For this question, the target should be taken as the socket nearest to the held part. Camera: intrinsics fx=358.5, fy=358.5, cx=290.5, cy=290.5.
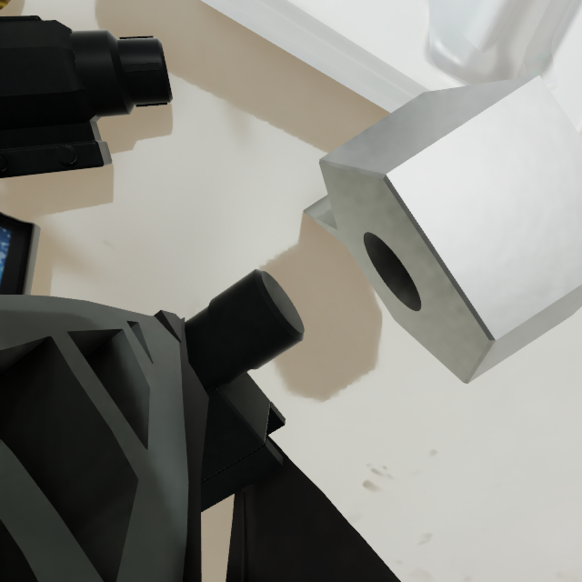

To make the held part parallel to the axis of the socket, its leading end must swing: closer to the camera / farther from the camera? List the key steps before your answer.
If it were straight, the held part would be seen about 92° from end-on
It's seen about 102° from end-on
Its back end leans 102 - 92 = 10° farther from the camera, so its leading end points closer to the camera
=> Farther
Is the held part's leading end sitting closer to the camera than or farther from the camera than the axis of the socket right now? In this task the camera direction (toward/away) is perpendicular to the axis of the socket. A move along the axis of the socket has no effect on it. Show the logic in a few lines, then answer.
Leading end at (283, 301), socket at (390, 272)
Gap along the axis ≈ 23.8 mm
Pushed straight in, it lands at (381, 237)
Its miss has a component of 11.7 px closer to the camera
Scale that way ≈ 1.31 px/mm
Offset = 11.7 / 1.31 = 8.9 mm
=> Closer
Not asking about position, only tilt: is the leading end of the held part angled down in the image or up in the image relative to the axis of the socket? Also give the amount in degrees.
0°
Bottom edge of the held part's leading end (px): (307, 337)
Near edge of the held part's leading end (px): (273, 305)
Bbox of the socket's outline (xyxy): [363, 232, 421, 311]
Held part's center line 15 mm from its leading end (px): (225, 340)
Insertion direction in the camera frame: [0.84, -0.54, 0.01]
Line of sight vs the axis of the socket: 75°
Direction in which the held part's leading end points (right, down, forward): [0.82, -0.55, -0.17]
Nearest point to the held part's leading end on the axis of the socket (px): (302, 329)
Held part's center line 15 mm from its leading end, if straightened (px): (221, 341)
